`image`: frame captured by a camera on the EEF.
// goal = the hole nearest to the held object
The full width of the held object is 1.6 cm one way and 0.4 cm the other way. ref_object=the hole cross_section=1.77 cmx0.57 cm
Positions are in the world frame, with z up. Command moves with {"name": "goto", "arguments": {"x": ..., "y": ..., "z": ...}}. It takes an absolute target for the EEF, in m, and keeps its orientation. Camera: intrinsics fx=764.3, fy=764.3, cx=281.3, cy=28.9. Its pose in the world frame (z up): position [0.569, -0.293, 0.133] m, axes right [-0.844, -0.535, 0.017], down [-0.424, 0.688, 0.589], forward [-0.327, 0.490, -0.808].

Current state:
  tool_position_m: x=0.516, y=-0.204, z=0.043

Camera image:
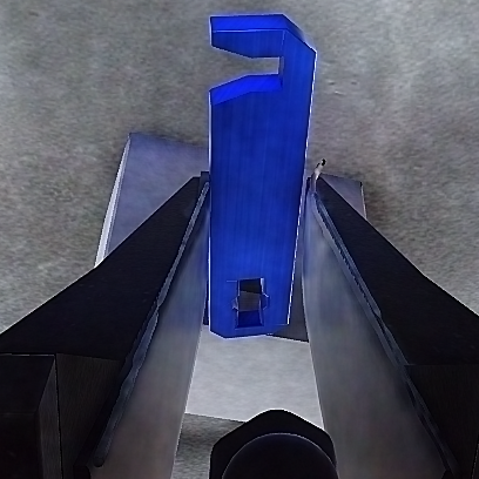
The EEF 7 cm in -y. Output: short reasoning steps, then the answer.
Now at x=0.516, y=-0.204, z=0.043
Move by x=0.000, y=-0.070, z=0.000
x: 0.516 + 0.000 = 0.516
y: -0.204 - 0.070 = -0.274
z: 0.043 + 0.000 = 0.043
=> {"name": "goto", "arguments": {"x": 0.516, "y": -0.274, "z": 0.043}}
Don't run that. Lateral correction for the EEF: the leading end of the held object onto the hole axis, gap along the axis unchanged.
{"name": "goto", "arguments": {"x": 0.516, "y": -0.204, "z": 0.027}}
